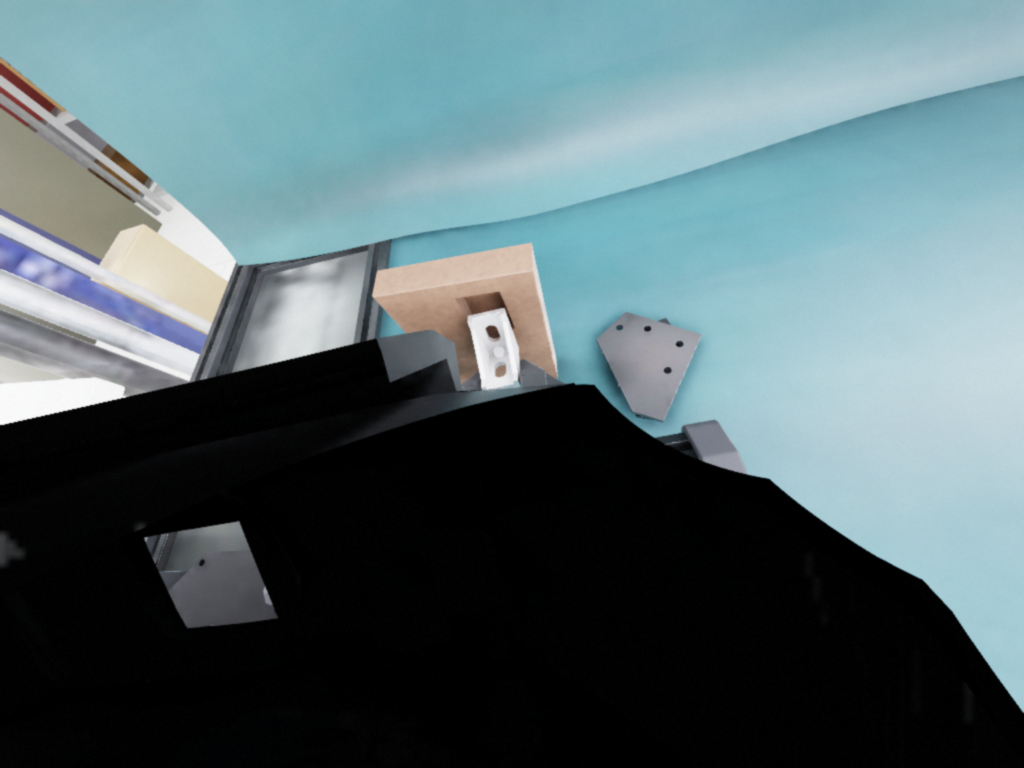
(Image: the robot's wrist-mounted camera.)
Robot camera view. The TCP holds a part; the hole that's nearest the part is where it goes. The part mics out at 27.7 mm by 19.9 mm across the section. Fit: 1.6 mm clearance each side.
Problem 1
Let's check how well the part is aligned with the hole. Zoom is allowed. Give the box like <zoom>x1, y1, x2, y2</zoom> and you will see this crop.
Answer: <zoom>400, 270, 570, 440</zoom>
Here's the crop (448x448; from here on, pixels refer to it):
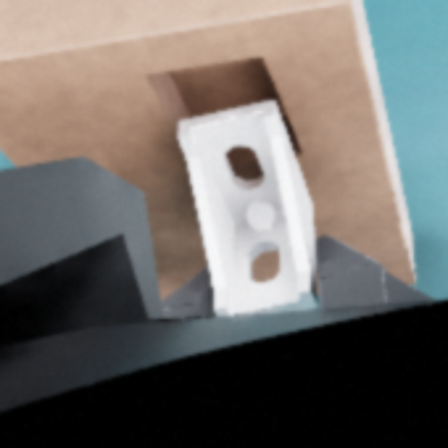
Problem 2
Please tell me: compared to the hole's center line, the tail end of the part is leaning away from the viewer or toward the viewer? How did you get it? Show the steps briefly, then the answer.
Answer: If it were straight, the part would be seen about 57° from end-on
It's seen about 39° from end-on
Its tail end leans 57 - 39 = 18° toward the viewer, so its leading end points away from the viewer
Answer: toward
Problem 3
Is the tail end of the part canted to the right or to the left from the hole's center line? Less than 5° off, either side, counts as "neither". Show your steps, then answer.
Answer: Leading end at [247, 166]
20 mm back along its center line: [247, 237]
If it were straight, that would be at [246, 256]
The difference has a component of 0.4 px to the right
At about 5.45 px/mm, that's 0.4 / 5.45 = 0.1 mm
Its tail end leans asin(0.1 / 20) = 0° that way
Answer: neither
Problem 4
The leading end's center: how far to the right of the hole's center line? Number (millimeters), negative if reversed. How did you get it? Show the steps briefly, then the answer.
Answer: Leading end at [247, 166], hole at [227, 117]
Gap along the axis ≈ 6.6 mm
Pushed straight in, it lands at [247, 138]
Its miss has a component of 20.7 px to the right
Scale that way ≈ 5.13 px/mm
Offset = 20.7 / 5.13 = 4.0 mm
Answer: 4.0
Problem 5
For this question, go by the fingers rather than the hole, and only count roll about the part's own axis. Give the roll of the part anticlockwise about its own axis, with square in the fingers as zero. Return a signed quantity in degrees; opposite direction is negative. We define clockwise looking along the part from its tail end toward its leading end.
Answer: -2
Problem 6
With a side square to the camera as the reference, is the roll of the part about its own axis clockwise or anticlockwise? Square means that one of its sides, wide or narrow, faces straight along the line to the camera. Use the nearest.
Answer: anticlockwise
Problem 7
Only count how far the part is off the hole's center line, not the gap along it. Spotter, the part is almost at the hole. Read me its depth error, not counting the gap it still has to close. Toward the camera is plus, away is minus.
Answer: -6.7 mm
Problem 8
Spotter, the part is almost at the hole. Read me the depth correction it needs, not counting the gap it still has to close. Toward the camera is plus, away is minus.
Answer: +6.7 mm
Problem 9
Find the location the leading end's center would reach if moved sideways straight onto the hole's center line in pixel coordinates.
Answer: [226, 145]
